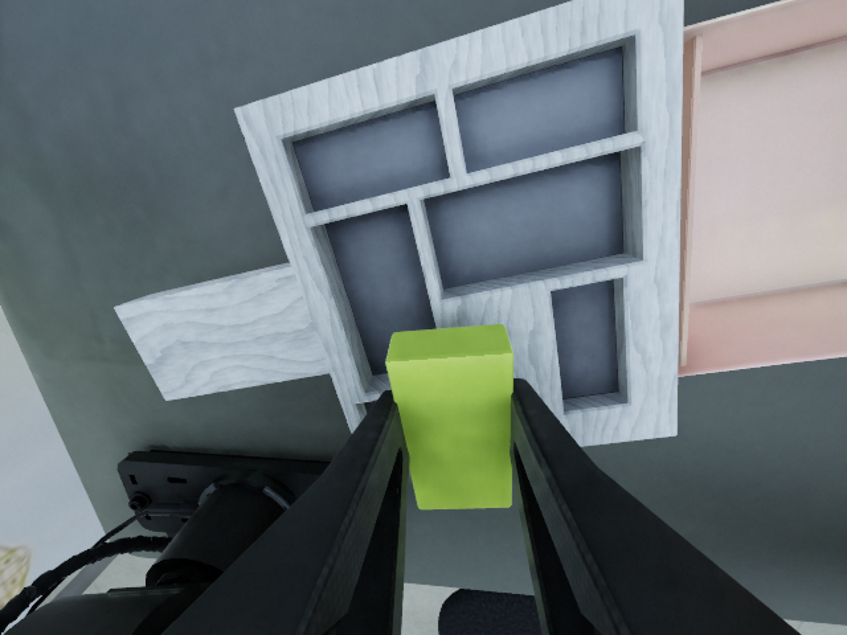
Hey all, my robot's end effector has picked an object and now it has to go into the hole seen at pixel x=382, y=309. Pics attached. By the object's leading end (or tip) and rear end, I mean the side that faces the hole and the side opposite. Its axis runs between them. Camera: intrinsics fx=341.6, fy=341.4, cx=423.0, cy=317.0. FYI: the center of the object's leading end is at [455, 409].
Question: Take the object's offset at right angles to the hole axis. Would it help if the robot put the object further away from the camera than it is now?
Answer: No
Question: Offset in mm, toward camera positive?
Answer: -17.9 mm
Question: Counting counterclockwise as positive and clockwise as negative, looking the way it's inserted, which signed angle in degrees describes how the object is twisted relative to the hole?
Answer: -7°
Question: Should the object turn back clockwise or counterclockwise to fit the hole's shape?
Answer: counterclockwise
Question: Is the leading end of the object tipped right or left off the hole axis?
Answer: left
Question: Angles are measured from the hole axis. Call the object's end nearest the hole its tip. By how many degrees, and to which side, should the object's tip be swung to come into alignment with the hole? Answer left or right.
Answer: 5 degrees, right
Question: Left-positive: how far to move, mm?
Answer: 29.3 mm
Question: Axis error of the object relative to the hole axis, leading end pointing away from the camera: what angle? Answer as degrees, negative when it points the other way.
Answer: -9
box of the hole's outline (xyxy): [307, 202, 449, 394]
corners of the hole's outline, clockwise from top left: [307, 226], [408, 202], [449, 381], [362, 394]
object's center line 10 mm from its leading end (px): [457, 437]
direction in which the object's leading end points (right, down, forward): [0.05, -0.51, 0.86]
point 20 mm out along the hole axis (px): [368, 332]
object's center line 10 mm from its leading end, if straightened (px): [455, 432]
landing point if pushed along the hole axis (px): [455, 375]
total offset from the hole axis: 34.3 mm
